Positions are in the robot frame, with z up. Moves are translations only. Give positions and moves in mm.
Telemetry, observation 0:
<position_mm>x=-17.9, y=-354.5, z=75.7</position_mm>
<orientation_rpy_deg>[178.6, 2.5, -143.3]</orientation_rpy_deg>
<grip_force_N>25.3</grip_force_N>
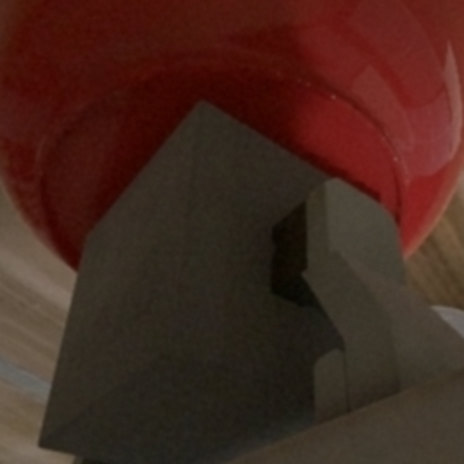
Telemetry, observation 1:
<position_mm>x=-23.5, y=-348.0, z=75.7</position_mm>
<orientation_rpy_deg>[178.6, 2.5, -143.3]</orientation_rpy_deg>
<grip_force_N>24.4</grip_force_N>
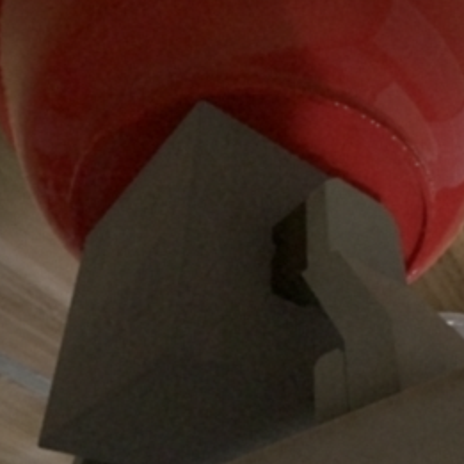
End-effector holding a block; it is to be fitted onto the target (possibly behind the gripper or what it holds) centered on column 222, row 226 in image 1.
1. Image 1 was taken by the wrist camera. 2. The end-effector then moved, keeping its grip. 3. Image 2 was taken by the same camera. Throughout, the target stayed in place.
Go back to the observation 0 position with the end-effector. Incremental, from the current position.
x=5.6, y=-6.5, z=0.0
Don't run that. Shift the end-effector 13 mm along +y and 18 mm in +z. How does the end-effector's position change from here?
x=0.0, y=13.0, z=18.0
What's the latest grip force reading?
24.4 N
